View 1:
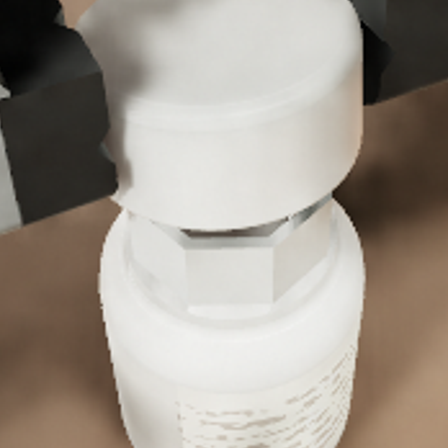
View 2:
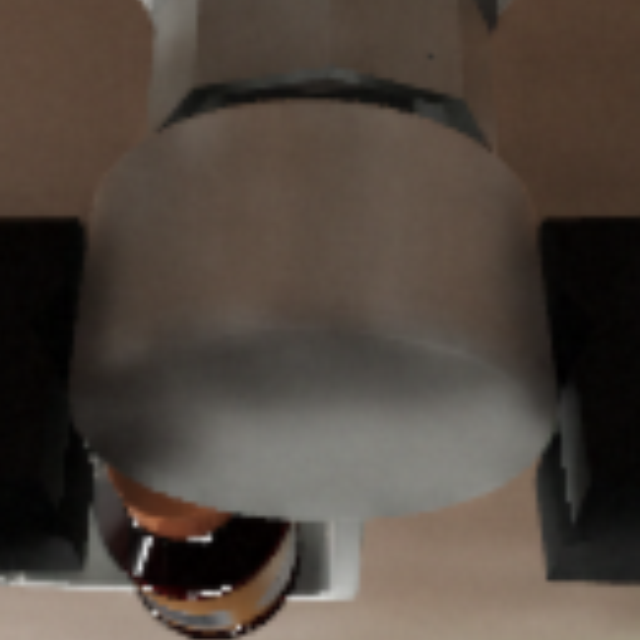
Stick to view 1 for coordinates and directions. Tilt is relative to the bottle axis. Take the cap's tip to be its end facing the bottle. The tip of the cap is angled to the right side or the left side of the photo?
It is angled to the right side.
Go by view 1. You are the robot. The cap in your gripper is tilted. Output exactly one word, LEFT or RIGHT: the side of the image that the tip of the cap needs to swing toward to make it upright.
LEFT
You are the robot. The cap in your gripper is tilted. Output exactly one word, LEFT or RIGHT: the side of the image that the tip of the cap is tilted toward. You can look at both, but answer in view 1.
RIGHT
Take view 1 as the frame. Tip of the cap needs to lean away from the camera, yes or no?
Yes
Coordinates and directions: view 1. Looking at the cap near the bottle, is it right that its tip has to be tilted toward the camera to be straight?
No
